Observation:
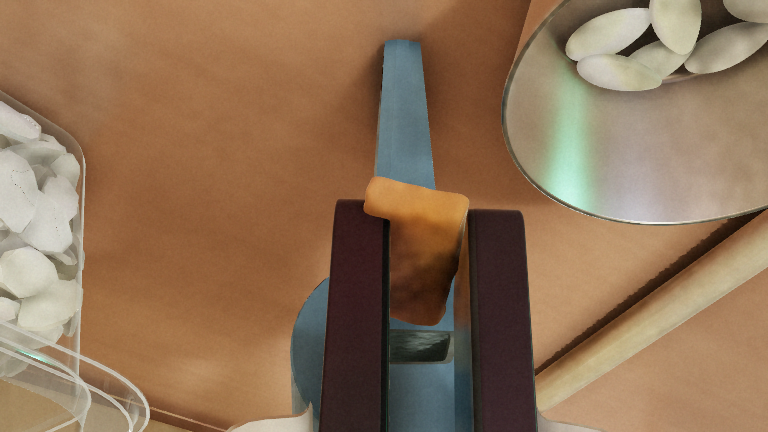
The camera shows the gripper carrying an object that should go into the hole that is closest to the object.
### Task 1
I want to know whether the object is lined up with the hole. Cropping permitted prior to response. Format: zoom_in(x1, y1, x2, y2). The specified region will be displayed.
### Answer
zoom_in(270, 90, 610, 430)
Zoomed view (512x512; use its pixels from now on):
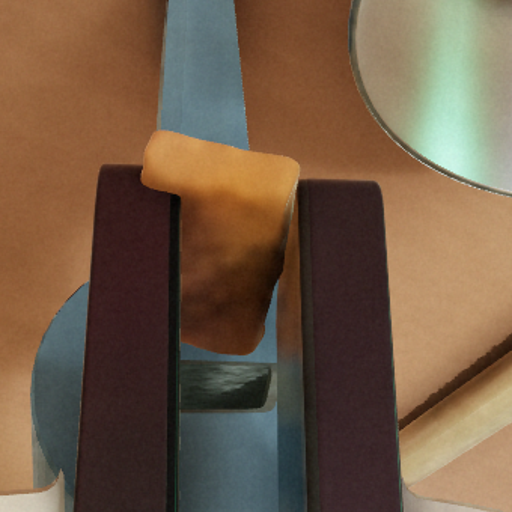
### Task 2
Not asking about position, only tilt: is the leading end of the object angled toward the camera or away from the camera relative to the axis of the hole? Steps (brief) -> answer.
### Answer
If it were straight, the object would be seen about 32° from end-on
It's seen about 27° from end-on
Its back end leans 32 - 27 = 5° toward the camera, so its leading end points away from the camera
So: away
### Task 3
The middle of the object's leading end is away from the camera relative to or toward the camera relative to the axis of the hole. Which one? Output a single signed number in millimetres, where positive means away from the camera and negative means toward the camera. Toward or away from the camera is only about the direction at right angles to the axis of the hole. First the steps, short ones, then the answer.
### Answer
Leading end at [200, 336], hole at [210, 387]
Gap along the axis ≈ 13.4 mm
Pushed straight in, it lands at [190, 404]
Its miss has a component of 20.2 px toward the camera
Scale that way ≈ 8.47 px/mm
Offset = 20.2 / 8.47 = 2.4 mm
So: -2.4
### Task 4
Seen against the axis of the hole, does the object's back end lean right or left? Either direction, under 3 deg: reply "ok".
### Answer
ok
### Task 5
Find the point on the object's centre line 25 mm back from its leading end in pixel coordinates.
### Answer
[217, 192]
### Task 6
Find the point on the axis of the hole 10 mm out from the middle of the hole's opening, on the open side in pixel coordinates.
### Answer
[219, 337]
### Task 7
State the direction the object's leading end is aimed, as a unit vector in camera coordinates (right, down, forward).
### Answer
[-0.04, 0.55, 0.83]
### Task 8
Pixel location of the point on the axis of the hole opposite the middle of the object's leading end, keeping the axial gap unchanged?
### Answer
[222, 318]
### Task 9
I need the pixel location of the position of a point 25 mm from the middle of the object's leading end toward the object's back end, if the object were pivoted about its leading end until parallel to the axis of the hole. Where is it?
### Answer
[226, 174]
